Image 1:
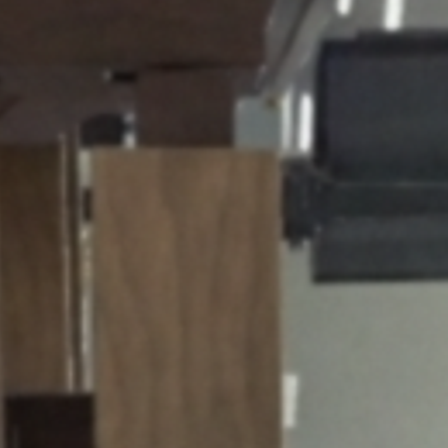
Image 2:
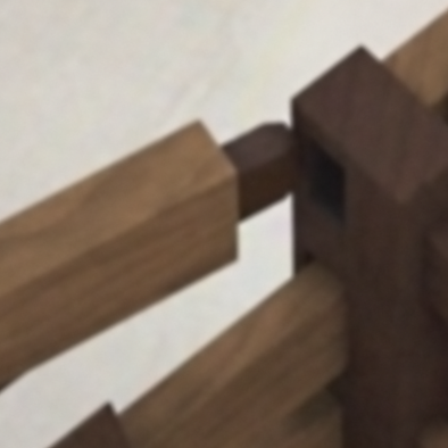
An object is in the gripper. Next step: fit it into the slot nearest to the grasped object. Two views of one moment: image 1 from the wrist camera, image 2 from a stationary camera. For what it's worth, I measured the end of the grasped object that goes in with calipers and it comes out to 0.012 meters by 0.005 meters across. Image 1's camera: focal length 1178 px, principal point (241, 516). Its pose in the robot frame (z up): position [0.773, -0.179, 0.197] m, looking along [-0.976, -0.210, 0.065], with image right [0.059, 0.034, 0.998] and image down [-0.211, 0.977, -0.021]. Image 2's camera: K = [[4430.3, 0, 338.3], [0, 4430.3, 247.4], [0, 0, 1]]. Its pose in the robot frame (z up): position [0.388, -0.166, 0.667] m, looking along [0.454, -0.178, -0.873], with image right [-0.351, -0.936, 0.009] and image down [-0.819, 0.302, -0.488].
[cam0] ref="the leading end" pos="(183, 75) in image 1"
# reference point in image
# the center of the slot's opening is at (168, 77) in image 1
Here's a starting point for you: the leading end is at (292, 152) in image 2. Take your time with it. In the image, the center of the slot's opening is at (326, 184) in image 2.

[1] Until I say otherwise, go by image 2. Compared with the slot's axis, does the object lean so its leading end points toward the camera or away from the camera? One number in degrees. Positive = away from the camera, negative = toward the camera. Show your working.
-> If it were straight, the object would be seen about 70° from end-on
It's seen about 75° from end-on
Its back end leans 75 - 70 = 5° away from the camera, so its leading end points toward the camera
Answer: -5
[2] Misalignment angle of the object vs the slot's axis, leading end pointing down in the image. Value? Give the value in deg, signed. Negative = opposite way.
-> +10
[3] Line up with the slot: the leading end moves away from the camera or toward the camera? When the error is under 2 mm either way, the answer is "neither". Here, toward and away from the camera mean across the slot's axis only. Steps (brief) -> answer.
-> Image 2: leading end at (292, 152), slot at (326, 184)
Image 1: leading end at (183, 75), slot at (168, 77)
Let g be the gap along the axis, d the offset away from image 2's camera, and s the offset downward in image 2
s ≈ -5.7 mm
In image 2 it looks 0.9 mm out along the axis: 0.94 g + 0.34 d = 0.9
In image 1 it looks 1.8 mm across the axis (right is positive): -0.91 d - 0.41 s = 1.8
Solving: g = 0.7 mm, d = 0.6 mm
Answer: neither
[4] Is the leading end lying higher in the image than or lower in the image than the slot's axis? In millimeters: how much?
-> Higher, 5.7 mm
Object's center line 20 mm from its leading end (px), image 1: (186, 240)
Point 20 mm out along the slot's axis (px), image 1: (171, 242)
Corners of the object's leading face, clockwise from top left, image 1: (135, 67), (231, 68), (229, 82), (136, 81)
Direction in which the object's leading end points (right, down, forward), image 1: [-0.02, -1.00, 0.02]
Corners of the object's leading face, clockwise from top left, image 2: (282, 115), (301, 141), (301, 188), (283, 162)
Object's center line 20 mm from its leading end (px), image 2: (151, 226)
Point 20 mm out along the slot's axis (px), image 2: (203, 280)
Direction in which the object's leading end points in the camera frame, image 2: [0.85, -0.45, 0.26]
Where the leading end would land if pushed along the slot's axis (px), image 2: (296, 148)
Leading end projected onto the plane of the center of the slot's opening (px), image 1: (183, 68)
